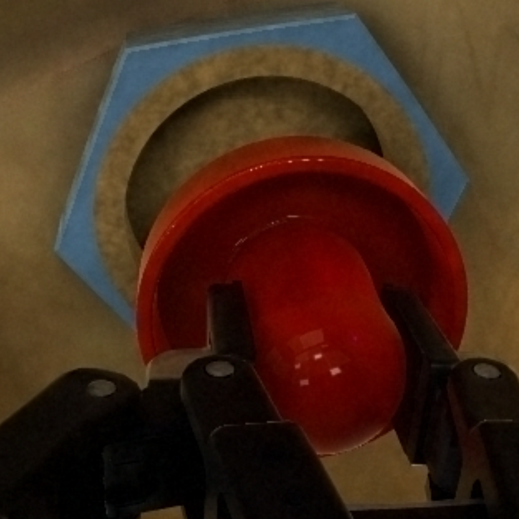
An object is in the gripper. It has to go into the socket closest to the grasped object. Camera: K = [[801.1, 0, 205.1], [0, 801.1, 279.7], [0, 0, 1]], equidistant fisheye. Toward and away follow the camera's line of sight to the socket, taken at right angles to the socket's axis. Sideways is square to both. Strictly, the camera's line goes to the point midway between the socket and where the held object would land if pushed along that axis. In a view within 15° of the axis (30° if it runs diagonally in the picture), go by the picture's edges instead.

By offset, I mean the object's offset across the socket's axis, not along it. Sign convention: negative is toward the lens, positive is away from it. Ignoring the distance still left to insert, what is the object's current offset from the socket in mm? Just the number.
7.7

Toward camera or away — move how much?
7.7 mm toward the camera.

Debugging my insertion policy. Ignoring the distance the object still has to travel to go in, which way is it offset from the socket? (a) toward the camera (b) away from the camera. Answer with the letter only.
b

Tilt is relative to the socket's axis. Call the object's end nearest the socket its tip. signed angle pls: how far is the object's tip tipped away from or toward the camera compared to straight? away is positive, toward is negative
+5°

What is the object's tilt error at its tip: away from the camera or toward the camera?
The tip is off by 5° away from the camera.

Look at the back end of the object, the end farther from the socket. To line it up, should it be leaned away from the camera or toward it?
Away
